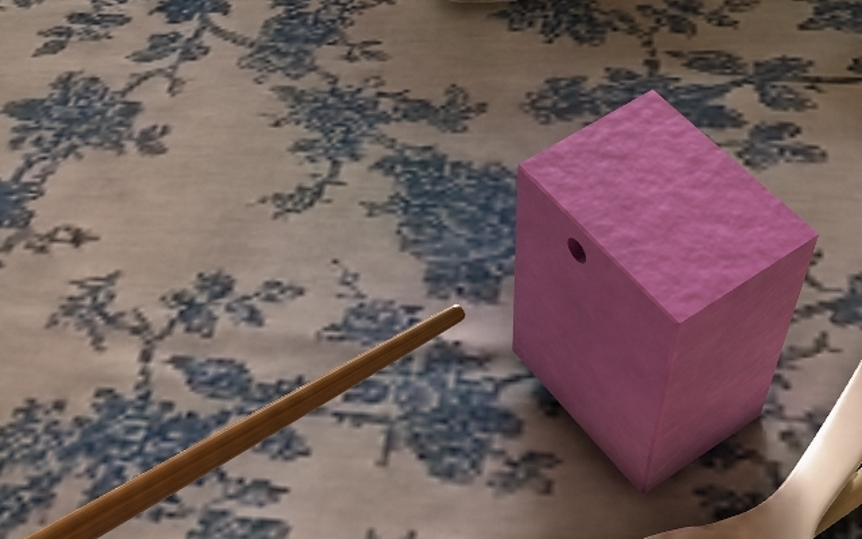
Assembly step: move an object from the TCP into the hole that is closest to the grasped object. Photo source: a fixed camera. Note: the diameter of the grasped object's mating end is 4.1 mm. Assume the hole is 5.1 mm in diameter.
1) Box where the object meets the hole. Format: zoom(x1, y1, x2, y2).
zoom(290, 140, 590, 440)
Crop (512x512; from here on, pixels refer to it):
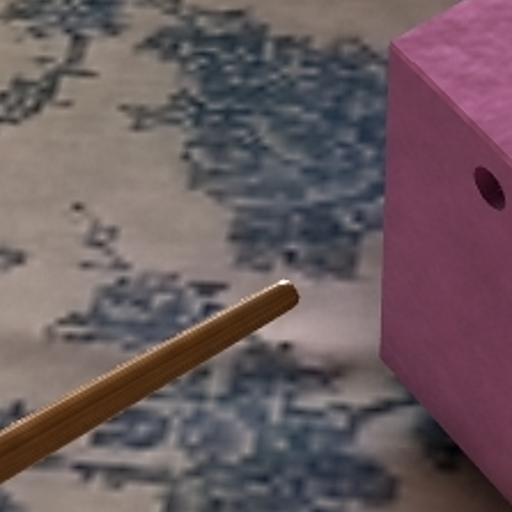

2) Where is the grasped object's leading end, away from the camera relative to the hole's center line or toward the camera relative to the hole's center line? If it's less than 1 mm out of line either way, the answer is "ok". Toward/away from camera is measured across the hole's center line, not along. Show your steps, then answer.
Leading end at (294,289), hole at (489,188)
Gap along the axis ≈ 24.8 mm
Pushed straight in, it lands at (492,171)
Its miss has a component of 11.2 px toward the camera
Scale that way ≈ 4.16 px/mm
Offset = 11.2 / 4.16 = 2.7 mm
Answer: toward

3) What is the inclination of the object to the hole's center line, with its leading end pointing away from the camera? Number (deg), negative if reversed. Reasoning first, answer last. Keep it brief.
If it were straight, the object would be seen about 71° from end-on
It's seen about 79° from end-on
Its rear end leans 79 - 71 = 8° away from the camera, so its leading end points toward the camera
Answer: -8
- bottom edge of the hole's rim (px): (502,210)
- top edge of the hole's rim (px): (476,166)
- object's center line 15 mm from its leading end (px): (161,365)
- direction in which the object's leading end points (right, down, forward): [0.86, -0.48, 0.19]
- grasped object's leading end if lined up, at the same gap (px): (293,305)
